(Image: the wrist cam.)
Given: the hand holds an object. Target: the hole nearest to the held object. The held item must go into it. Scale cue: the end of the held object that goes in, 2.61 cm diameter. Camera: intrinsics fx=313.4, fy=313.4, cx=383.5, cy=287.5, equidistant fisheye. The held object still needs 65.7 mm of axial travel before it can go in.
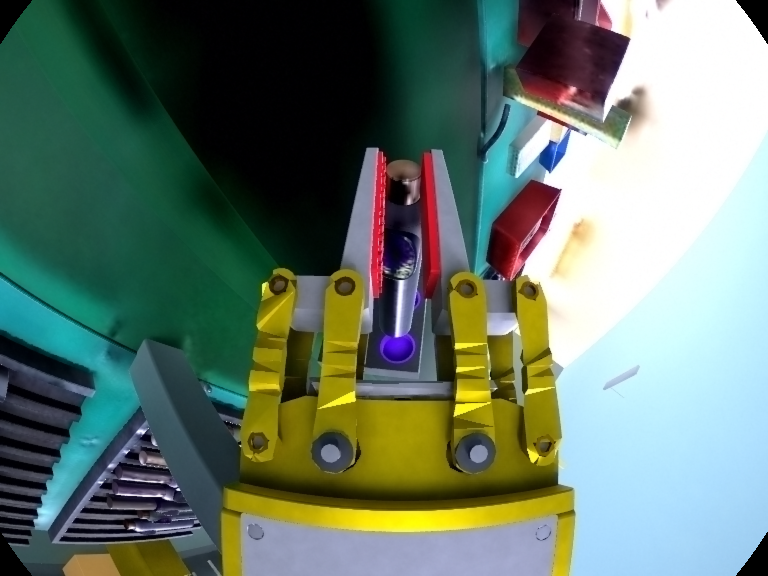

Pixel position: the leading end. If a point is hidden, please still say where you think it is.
[395, 323]

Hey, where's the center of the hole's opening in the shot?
[397, 346]

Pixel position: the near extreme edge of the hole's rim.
[400, 361]

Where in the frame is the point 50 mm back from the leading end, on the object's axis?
[397, 291]

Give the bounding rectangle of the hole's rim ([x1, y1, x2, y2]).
[381, 332, 413, 361]

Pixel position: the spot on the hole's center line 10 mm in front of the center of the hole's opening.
[396, 342]

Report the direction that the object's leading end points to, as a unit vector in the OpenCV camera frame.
[0.00, 0.54, 0.84]

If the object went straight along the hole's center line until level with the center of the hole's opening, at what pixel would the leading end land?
[400, 353]

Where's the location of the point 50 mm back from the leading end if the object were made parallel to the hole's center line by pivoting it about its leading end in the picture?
[389, 290]

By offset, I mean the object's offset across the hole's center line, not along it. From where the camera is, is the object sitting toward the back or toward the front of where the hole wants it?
front

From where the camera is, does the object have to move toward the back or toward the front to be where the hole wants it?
back

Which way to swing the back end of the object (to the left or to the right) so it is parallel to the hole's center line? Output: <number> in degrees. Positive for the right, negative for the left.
-6

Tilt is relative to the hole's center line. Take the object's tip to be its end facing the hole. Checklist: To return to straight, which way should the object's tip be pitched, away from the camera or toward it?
The tip should be pitched 2° toward the camera.

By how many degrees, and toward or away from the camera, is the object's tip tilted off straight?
2 degrees, away from the camera.
